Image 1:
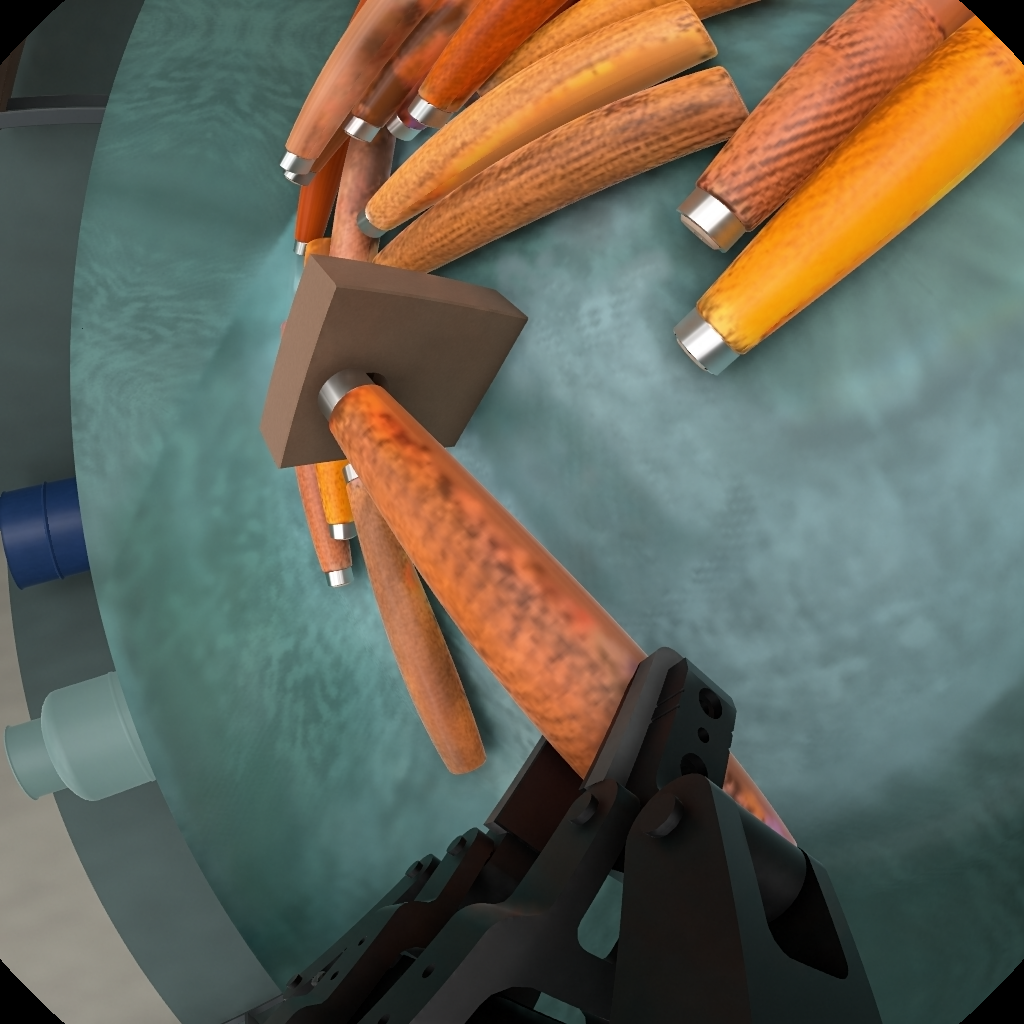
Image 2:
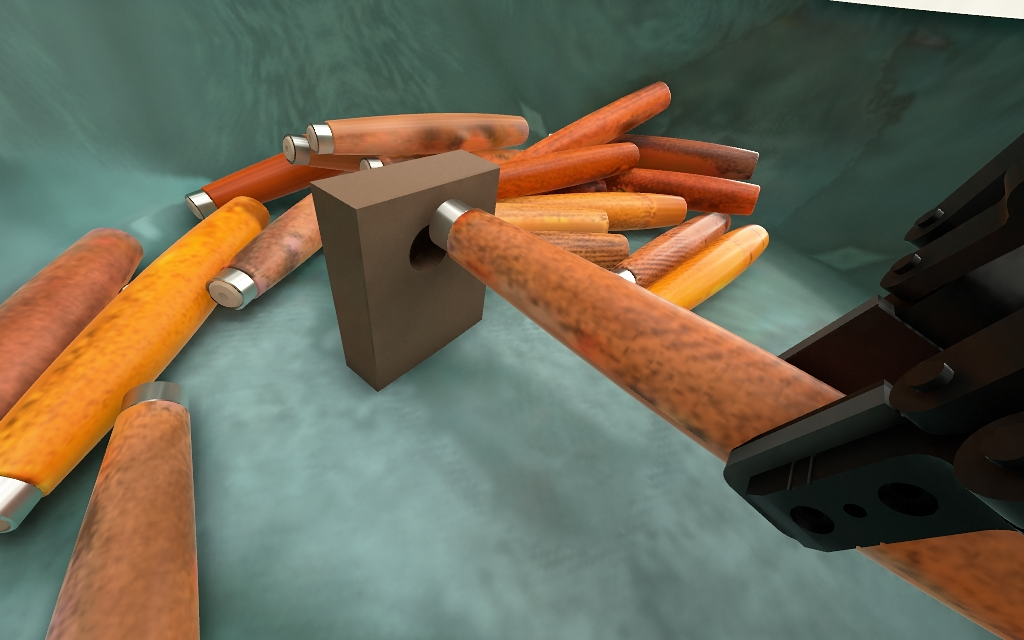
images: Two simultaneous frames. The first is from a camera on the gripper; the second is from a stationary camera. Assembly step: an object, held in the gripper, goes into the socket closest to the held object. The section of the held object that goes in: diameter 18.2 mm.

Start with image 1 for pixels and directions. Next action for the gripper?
Swing the object's back end 3 degrees left and 3 degrees closer to the camera, pivoting on its leading end. Shift the object 3.9 mm right and 10.9 mm farther from the camera. Then push it straight in.
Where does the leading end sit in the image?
(341, 388)
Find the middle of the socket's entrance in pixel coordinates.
(362, 397)
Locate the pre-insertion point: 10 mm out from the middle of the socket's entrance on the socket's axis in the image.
(375, 416)
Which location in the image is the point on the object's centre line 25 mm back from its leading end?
(383, 442)
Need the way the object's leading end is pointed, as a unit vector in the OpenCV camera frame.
[-0.64, -0.72, 0.28]
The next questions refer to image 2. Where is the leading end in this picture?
(444, 220)
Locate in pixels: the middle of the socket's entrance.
(430, 248)
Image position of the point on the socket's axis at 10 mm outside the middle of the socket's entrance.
(449, 259)
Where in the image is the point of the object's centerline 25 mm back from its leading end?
(497, 253)
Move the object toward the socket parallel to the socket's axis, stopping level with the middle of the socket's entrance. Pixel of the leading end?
(440, 218)
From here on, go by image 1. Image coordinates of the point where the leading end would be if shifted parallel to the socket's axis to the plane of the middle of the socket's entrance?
(338, 385)
